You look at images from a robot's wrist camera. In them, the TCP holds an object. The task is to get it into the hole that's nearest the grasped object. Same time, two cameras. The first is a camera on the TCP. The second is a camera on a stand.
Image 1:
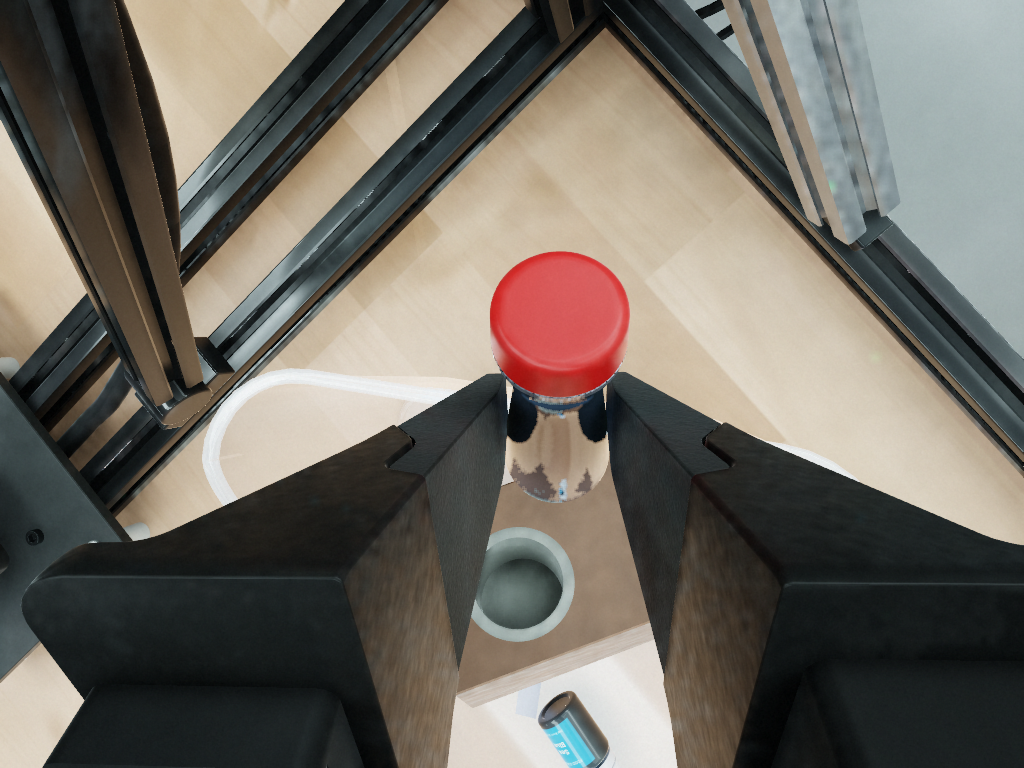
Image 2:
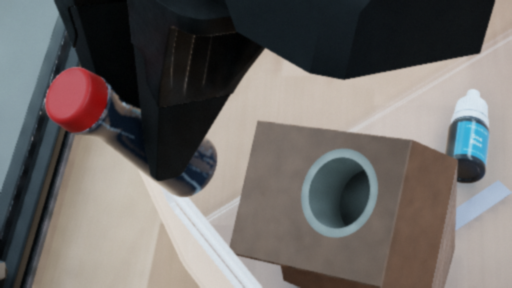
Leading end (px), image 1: (556, 452)
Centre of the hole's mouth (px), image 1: (517, 581)
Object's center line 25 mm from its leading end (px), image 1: (557, 411)
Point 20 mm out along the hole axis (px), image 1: (512, 562)
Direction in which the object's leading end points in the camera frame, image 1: [0.06, 0.39, 0.92]
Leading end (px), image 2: (190, 166)
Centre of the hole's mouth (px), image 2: (338, 192)
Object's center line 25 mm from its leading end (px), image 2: (145, 139)
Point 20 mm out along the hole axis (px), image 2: (309, 183)
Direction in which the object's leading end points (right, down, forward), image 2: [0.53, 0.35, 0.77]
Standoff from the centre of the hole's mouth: 67.1 mm
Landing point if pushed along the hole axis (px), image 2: (302, 200)
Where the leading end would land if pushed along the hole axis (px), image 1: (560, 548)
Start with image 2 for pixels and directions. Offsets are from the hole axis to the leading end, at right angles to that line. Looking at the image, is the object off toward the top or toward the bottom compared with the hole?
It's off toward the bottom of the image.
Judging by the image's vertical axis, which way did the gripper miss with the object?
Down
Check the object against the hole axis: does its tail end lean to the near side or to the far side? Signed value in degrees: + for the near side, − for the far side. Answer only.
1
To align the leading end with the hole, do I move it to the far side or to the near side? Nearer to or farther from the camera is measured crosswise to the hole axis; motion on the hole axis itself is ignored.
Near side
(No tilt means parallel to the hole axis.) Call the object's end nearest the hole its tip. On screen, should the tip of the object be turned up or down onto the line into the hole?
up
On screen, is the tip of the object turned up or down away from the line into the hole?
down
